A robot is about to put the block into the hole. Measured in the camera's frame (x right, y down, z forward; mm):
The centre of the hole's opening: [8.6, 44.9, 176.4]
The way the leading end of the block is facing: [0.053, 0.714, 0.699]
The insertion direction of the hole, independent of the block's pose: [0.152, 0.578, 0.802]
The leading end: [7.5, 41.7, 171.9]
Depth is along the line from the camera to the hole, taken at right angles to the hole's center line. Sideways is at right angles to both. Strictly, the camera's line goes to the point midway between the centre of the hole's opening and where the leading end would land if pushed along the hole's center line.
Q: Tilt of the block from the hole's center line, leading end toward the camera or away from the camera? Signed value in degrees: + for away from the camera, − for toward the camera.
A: -8
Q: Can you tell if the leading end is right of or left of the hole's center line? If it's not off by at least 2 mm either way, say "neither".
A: neither
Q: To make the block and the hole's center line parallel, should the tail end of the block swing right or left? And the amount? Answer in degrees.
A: 8 degrees left
